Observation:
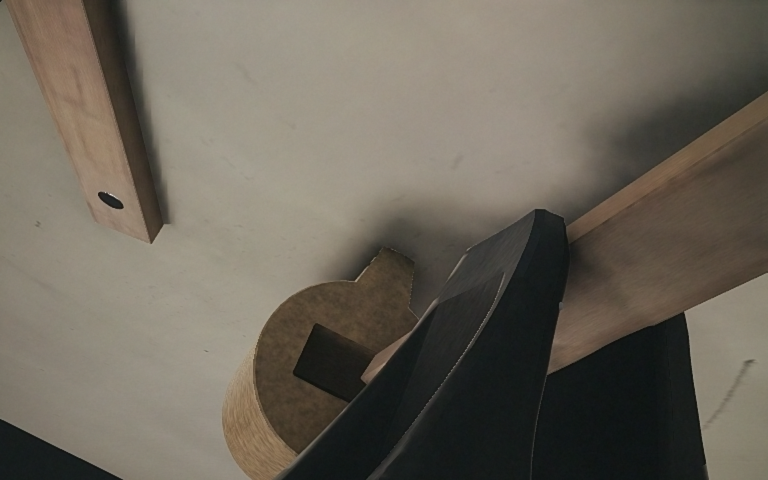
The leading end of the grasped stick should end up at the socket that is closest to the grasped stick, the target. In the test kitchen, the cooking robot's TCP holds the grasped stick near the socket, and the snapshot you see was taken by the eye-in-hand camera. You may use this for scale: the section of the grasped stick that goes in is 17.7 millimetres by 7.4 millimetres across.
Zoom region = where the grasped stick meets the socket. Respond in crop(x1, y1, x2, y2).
crop(200, 170, 510, 480)
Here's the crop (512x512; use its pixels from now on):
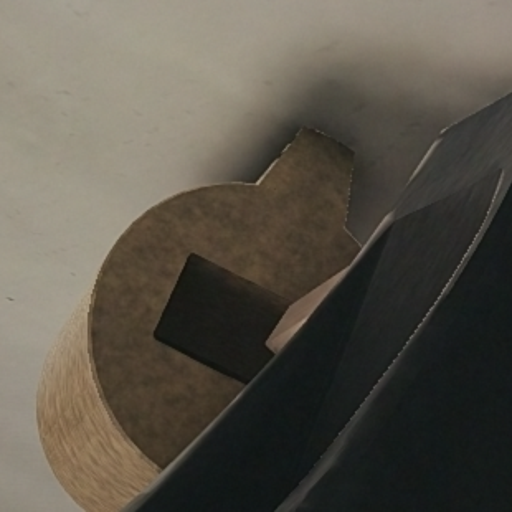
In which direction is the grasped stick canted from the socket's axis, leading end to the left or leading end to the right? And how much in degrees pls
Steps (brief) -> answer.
Leading end at (327,369)
10 mm back along its center line: (370,345)
If it were straight, that would be at (356,351)
The difference has a component of 14.6 px to the right
At about 7.74 px/mm, that's 14.6 / 7.74 = 1.9 mm
Its back end leans asin(1.9 / 10) = 11° that way, so its leading end points to the left
=> 11 degrees left
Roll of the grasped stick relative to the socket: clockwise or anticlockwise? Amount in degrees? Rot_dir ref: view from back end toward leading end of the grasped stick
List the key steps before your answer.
Across its leading end, its midline runs from (276,324) to (378,414)
Matched to the socket, that would run from (270,337) to (383,401)
So it's rolled about 13° clockwise
=> 13 degrees clockwise
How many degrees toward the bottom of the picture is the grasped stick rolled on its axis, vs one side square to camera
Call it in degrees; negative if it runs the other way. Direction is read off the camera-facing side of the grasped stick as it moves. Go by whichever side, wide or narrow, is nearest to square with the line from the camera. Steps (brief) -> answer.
Across its leading end, its midline runs from (276,324) to (378,414)
Square to the camera, that would run from (294,308) to (362,432)
So it's rolled about 24° toward the bottom of the picture
=> 24
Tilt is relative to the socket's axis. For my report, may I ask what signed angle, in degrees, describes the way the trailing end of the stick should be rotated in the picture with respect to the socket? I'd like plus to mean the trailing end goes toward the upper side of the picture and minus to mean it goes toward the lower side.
-6°
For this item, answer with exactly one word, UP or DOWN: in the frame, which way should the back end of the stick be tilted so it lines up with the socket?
DOWN
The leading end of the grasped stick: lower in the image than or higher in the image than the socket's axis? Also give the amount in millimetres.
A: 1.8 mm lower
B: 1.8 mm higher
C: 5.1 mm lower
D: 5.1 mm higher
C
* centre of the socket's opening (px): (251,333)
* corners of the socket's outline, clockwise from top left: (190,251), (345,328), (313,417), (150,339)
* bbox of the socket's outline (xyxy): [150, 251, 345, 417]
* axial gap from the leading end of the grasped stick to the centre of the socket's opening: 4.6 mm
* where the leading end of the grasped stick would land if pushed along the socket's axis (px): (315,377)
